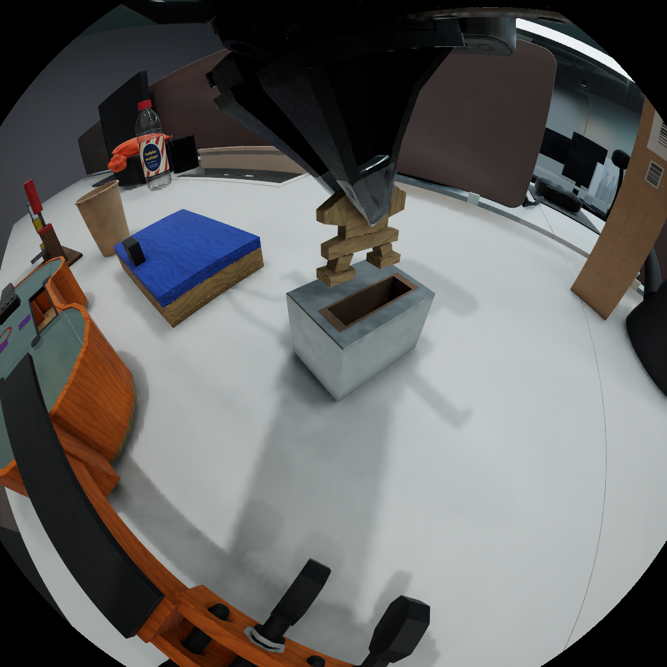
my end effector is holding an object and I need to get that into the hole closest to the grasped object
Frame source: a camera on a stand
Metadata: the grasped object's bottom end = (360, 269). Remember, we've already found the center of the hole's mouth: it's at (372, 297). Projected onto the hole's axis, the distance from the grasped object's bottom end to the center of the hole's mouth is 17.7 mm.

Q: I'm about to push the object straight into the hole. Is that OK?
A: Not yet. Swing the object's back end 6° toward the viewer, pivoting on its bottom. Shift the object 0.0080 m to the right. Then push it straight in.
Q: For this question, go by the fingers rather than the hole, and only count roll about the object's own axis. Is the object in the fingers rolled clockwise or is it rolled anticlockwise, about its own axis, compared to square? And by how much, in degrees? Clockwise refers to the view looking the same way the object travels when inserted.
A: clockwise, 1°
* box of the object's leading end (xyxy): [316, 254, 399, 287]
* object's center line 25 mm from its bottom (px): (364, 221)
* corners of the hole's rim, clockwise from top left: (326, 308), (393, 276), (412, 289), (345, 326)
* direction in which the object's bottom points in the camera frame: [-0.01, 0.74, 0.67]
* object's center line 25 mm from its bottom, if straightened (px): (365, 223)
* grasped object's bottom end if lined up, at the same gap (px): (376, 271)
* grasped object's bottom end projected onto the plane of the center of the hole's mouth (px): (357, 296)
